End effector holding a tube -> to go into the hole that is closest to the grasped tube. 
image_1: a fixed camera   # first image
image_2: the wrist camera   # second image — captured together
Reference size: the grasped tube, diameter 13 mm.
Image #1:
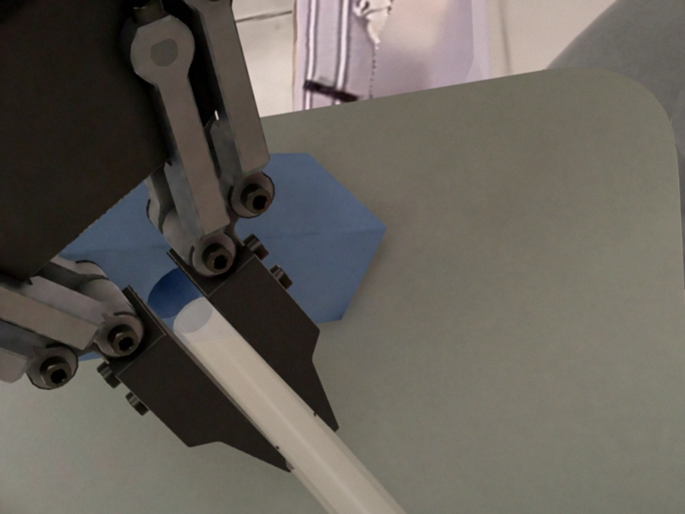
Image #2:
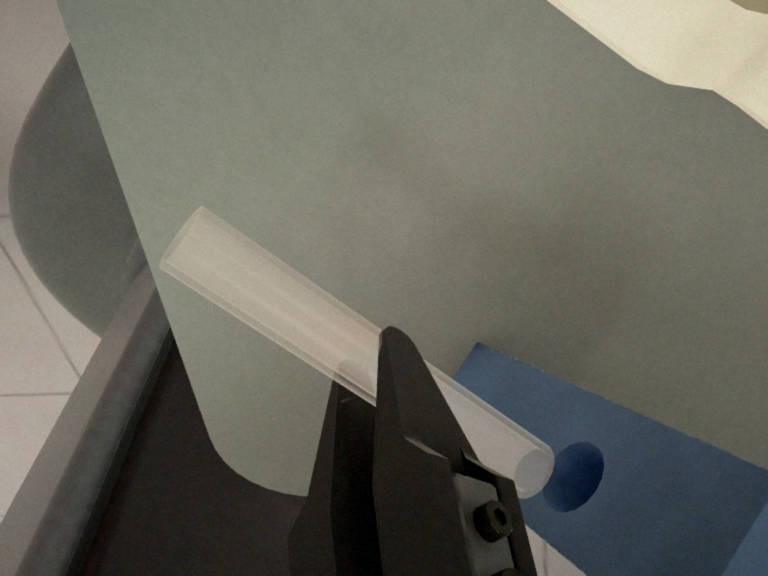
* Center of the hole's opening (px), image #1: (176, 291)
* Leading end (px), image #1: (195, 317)
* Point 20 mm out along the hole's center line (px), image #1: (219, 341)
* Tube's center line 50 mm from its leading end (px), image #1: (315, 454)
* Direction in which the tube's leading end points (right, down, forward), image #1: [-0.60, -0.59, 0.54]
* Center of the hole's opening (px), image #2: (572, 476)
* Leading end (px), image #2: (531, 470)
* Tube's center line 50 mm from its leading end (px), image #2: (351, 350)
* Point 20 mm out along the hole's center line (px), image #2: (512, 433)
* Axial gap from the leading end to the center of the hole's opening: 1.5 cm
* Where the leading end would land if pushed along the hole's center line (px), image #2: (576, 502)
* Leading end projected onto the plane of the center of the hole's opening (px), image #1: (163, 280)

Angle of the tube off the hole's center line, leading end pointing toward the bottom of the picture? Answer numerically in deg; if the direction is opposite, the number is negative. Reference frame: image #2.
-1

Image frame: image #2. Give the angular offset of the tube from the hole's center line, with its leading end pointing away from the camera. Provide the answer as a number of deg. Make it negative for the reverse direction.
0

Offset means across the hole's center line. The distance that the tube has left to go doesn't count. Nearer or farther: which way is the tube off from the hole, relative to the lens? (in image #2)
Nearer
